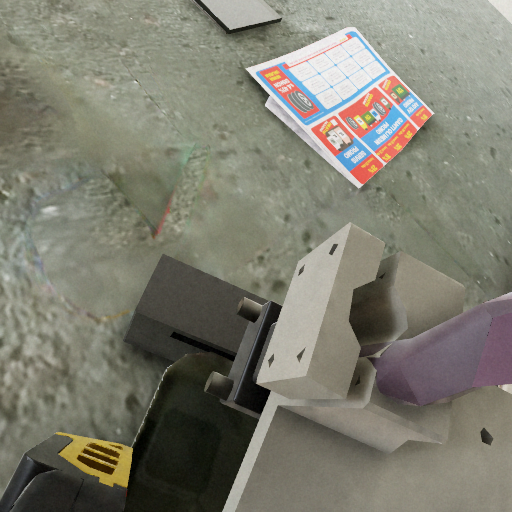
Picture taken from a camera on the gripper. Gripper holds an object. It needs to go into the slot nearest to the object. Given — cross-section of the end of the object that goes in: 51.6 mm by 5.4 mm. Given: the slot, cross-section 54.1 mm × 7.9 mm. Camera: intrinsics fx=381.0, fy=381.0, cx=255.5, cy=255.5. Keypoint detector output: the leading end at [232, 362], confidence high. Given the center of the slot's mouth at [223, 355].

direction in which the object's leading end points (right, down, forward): [0.26, -0.78, 0.57]
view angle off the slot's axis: 69.5°
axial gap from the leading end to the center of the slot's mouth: 2 mm
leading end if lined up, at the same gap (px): [222, 358]
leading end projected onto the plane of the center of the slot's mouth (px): [233, 358]

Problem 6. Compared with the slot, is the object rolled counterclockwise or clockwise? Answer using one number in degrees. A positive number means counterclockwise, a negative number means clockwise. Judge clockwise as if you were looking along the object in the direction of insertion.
0.4

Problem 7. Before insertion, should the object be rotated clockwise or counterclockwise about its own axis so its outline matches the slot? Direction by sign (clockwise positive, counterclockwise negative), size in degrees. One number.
0.4

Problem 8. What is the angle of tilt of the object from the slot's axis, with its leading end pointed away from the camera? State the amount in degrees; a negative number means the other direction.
-0.9
